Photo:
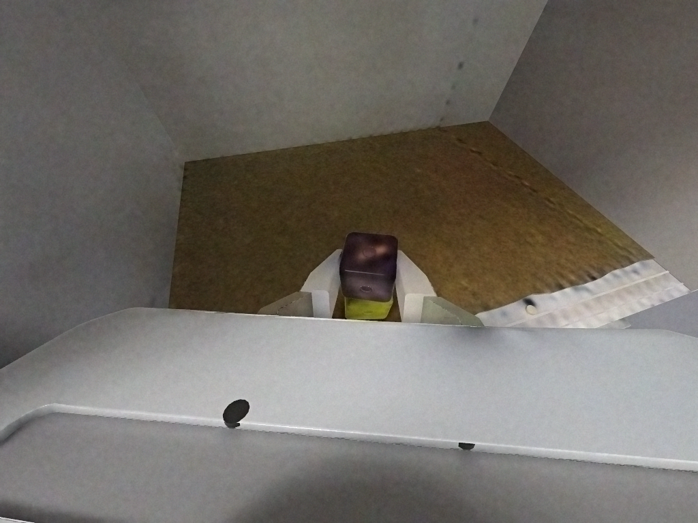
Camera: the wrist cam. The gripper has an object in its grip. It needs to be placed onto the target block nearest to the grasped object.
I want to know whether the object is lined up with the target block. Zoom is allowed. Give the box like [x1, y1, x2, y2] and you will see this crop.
[340, 220, 440, 320]
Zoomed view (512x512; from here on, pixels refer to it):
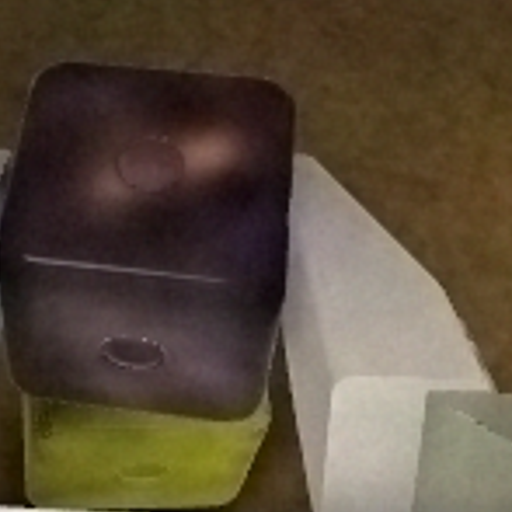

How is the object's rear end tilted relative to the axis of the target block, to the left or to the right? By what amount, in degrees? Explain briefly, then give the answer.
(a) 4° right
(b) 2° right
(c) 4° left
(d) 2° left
Bottom at [145, 311]
30 mm back along its center line: [149, 189]
If it were straight, that would be at [166, 199]
The difference has a component of 17.6 px to the left
At about 7.81 px/mm, that's 17.6 / 7.81 = 2.3 mm
Its rear end leans asin(2.3 / 30) = 4° that way, so its bottom points to the right
=> c

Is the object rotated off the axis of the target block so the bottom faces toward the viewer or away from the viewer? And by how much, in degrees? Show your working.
If it were straight, the object would be seen about 29° from end-on
It's seen about 32° from end-on
Its rear end leans 32 - 29 = 3° away from the viewer, so its bottom points toward the viewer
=> Toward, 3°

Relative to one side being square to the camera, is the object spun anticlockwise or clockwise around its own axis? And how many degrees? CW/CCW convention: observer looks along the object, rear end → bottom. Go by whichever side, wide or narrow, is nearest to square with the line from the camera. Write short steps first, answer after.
Across its bottom, its midline runs from [31, 298] to [262, 325]
Square to the camera, that would run from [30, 306] to [262, 316]
So it's rolled about 5° clockwise
=> Clockwise, 5°

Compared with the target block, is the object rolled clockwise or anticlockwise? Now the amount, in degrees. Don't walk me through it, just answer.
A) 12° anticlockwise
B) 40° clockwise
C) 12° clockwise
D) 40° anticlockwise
C

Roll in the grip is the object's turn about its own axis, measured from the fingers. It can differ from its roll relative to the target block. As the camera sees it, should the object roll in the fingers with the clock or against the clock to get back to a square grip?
against the clock

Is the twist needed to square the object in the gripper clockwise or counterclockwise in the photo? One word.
counterclockwise

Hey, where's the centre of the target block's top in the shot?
[142, 319]

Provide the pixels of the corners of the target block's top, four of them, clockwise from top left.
[26, 228], [237, 222], [268, 419], [35, 427]

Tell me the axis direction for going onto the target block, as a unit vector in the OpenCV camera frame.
[-0.02, 0.55, 0.83]

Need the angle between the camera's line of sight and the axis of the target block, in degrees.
29°

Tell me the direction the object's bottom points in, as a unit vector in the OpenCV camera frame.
[0.05, 0.59, 0.80]

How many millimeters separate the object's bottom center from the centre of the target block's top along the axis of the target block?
2.3 mm

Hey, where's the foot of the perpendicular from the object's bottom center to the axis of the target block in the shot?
[143, 312]

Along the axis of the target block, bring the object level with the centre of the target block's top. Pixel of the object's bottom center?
[144, 319]
